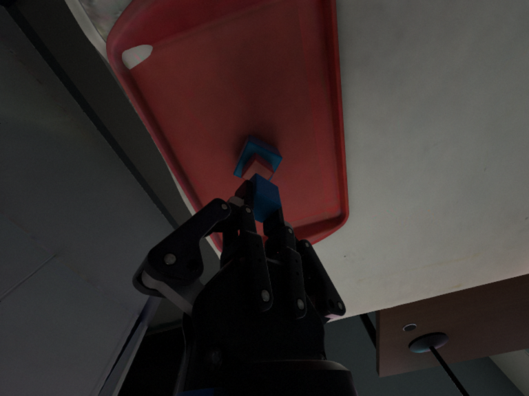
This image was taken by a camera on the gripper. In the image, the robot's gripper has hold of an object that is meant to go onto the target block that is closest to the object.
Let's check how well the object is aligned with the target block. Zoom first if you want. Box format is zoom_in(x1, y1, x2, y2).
zoom_in(200, 140, 300, 240)
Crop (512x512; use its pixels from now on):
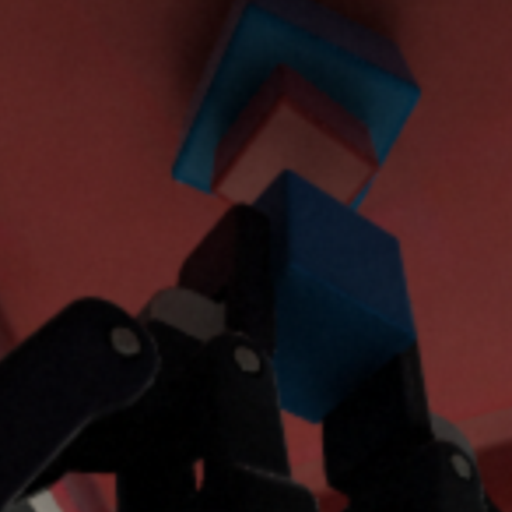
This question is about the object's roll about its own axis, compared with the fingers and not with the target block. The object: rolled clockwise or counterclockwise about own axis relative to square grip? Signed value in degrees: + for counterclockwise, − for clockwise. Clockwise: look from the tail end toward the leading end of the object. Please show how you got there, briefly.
Across its leading end, its midline runs from [239, 213] to [354, 282]
Square in the fingers, that would run from [238, 214] to [355, 281]
So it's rolled about 1° clockwise
Answer: -1
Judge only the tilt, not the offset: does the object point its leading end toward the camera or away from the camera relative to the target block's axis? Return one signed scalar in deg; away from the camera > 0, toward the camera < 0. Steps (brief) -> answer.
If it were straight, the object would be seen about 26° from end-on
It's seen about 39° from end-on
Its tail end leans 39 - 26 = 13° away from the camera, so its leading end points toward the camera
Answer: -13
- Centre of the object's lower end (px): [298, 249]
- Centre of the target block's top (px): [295, 180]
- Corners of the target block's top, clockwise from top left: [282, 93], [383, 168], [307, 258], [207, 191]
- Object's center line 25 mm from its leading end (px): [303, 337]
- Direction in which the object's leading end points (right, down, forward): [-0.06, -0.67, 0.74]
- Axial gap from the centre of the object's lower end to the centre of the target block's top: 35.1 mm
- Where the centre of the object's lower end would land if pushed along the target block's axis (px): [293, 182]
